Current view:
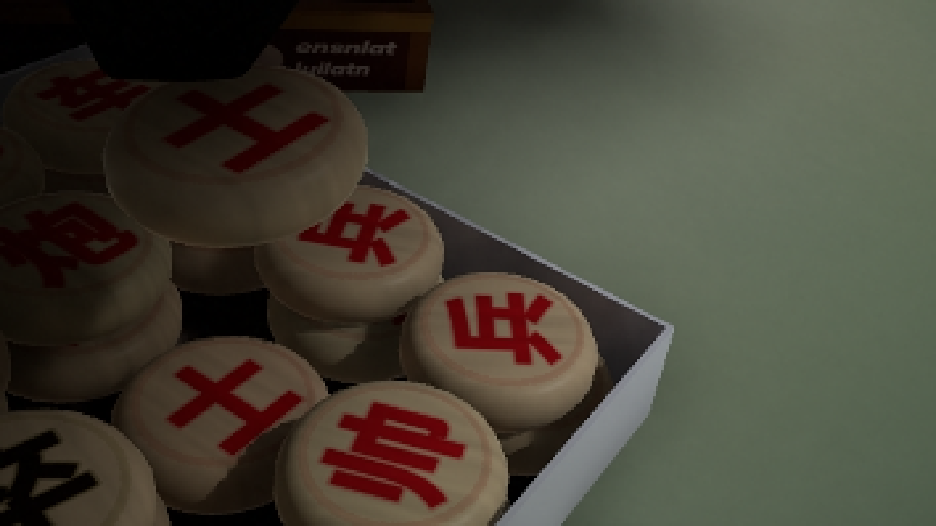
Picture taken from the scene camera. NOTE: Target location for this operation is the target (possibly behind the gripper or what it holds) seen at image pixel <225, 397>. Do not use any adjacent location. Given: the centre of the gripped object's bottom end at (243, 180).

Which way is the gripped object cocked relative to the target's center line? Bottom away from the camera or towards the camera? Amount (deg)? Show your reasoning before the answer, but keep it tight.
Bottom at (243, 180)
10 mm back along its center line: (233, 104)
If it were straight, that would be at (246, 102)
The difference has a component of 1.5 px towards the camera
At about 5.02 px/mm, that's 1.5 / 5.02 = 0.3 mm
Its back end leans asin(0.3 / 10) = 2° that way, so its bottom points away from the camera
=> away, 2°
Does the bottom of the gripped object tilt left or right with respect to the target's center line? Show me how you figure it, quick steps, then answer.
Bottom at (243, 180)
10 mm back along its center line: (233, 104)
If it were straight, that would be at (246, 102)
The difference has a component of 13.2 px left
At about 10.12 px/mm, that's 13.2 / 10.12 = 1.3 mm
Its back end leans asin(1.3 / 10) = 7° that way, so its bottom points right
=> right
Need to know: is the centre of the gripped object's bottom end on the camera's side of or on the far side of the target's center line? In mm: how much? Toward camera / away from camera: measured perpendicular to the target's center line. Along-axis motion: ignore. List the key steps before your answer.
Bottom at (243, 180), target at (225, 397)
Gap along the axis ≈ 35.1 mm
Pushed straight on, it lands at (236, 410)
Its miss has a component of 13.2 px towards the camera
Scale that way ≈ 5.85 px/mm
Offset = 13.2 / 5.85 = 2.3 mm
=> camera's side, 2.3 mm
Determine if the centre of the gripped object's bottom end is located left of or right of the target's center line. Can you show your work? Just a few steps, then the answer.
Bottom at (243, 180), target at (225, 397)
Gap along the axis ≈ 35.1 mm
Pushed straight on, it lands at (236, 410)
Its miss has a component of 11.0 px right
Scale that way ≈ 8.42 px/mm
Offset = 11.0 / 8.42 = 1.3 mm
=> right
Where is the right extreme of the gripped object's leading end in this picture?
(362, 170)
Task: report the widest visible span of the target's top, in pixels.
209 px
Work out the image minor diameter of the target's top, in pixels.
144 px
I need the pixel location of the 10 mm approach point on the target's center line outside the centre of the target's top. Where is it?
(227, 338)
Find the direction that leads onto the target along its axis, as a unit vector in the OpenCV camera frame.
[-0.20, 0.83, 0.52]
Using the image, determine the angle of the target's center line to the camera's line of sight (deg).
45°
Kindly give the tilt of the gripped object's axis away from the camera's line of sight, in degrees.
53°
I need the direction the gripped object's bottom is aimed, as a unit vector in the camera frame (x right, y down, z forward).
[-0.08, 0.81, 0.58]
